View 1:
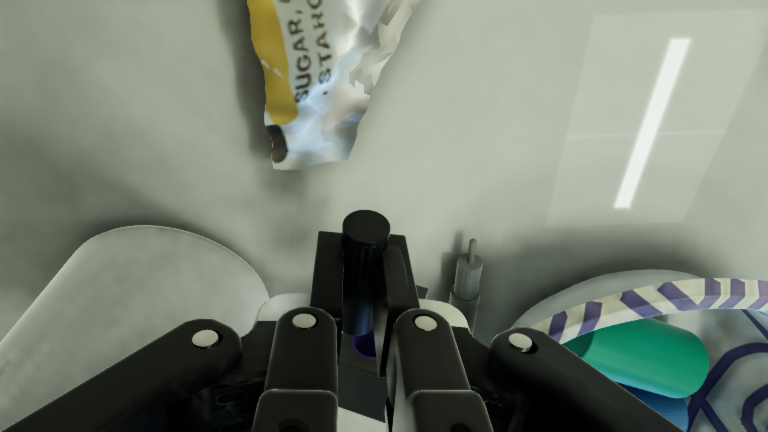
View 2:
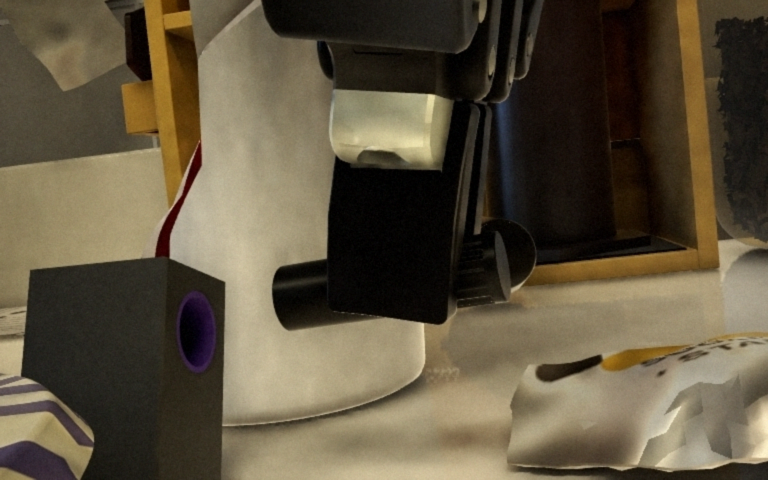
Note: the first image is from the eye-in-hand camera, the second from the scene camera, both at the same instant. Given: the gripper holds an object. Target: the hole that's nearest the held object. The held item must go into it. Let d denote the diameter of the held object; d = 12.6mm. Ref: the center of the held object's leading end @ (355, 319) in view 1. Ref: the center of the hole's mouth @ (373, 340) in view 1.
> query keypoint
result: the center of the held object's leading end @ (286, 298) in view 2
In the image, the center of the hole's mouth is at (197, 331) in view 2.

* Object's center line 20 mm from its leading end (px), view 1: (360, 279)
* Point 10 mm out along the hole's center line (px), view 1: (374, 322)
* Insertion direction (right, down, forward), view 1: [-0.05, 0.78, 0.63]
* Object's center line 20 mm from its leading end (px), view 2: (385, 283)
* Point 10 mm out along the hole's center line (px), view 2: (246, 327)
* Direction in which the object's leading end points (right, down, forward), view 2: [-0.94, 0.16, 0.30]
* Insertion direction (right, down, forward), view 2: [-0.96, 0.10, 0.25]
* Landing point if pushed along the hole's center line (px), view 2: (209, 305)
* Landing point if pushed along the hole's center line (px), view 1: (355, 350)

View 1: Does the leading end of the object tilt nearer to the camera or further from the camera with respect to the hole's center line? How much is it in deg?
4 degrees further

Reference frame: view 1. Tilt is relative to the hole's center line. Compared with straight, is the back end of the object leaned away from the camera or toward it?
Toward the camera

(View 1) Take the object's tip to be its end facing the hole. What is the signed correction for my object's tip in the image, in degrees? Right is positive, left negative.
3°

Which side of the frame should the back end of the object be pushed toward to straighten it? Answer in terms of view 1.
Left

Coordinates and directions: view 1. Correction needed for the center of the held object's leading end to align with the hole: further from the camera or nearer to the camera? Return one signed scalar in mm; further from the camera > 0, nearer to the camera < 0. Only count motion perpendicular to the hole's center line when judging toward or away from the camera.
4

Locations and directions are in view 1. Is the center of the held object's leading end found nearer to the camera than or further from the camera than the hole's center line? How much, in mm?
4 mm nearer

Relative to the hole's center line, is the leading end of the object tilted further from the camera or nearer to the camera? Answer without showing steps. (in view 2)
Further

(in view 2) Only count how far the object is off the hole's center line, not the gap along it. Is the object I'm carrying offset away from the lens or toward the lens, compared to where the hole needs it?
It's offset away from the lens.
